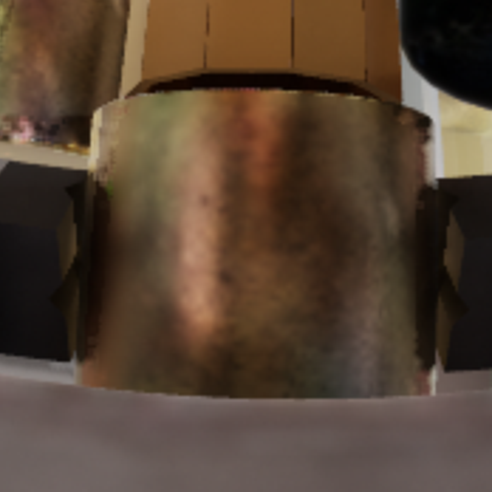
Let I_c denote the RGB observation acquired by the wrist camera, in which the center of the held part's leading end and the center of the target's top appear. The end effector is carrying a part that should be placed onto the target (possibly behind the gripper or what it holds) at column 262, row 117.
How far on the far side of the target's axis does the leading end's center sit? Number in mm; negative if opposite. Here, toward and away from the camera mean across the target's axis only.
-1.5

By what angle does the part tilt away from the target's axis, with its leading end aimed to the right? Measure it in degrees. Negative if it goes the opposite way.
0

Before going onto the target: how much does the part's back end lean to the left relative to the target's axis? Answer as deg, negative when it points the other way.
0

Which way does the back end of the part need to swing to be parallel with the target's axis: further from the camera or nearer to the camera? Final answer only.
nearer

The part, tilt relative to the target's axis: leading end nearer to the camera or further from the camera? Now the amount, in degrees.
5 degrees nearer
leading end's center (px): (264, 130)
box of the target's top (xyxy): [120, 68, 402, 151]
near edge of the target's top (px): (263, 67)
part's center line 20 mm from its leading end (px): (259, 297)
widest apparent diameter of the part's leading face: 341 px
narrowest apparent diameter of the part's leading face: 70 px
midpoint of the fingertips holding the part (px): (261, 224)
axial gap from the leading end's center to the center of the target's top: 2.1 mm
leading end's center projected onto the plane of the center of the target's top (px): (264, 113)
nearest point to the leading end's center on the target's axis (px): (261, 133)
